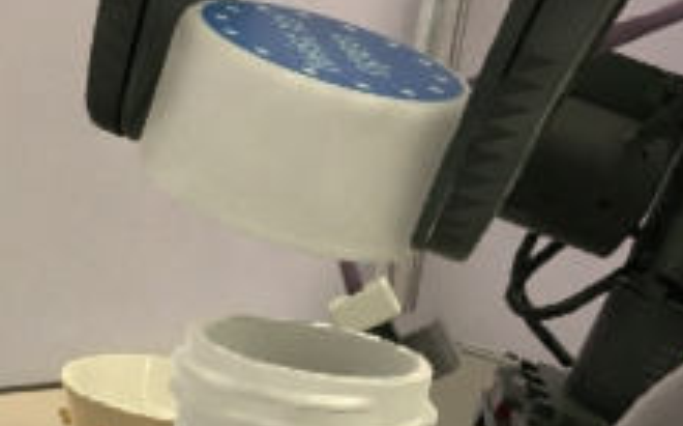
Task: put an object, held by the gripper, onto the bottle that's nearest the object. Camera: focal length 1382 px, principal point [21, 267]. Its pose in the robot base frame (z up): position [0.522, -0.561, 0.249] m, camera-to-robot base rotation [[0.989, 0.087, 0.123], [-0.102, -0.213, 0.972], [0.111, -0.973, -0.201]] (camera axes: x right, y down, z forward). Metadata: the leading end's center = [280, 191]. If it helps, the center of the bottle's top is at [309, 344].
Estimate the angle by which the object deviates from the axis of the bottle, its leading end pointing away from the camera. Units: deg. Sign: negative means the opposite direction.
12.1
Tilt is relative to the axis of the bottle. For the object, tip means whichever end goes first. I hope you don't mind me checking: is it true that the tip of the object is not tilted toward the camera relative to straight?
Yes
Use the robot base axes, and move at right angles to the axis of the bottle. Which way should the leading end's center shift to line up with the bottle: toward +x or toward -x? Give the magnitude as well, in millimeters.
4.6 mm +x
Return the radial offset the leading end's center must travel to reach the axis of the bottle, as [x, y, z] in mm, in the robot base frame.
[4.6, -2.5, 0.0]
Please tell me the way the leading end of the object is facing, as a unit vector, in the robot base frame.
[-0.10, 0.25, -0.96]
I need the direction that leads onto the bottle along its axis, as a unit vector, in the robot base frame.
[0.00, 0.00, -1.00]
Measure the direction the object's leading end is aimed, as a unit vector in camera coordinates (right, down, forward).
[-0.23, 0.87, 0.43]
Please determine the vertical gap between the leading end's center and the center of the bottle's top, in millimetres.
15.1
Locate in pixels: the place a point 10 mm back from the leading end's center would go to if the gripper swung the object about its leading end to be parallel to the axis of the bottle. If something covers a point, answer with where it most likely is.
[295, 93]
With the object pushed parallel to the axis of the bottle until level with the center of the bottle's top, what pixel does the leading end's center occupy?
[259, 334]
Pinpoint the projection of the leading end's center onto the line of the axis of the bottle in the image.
[332, 199]
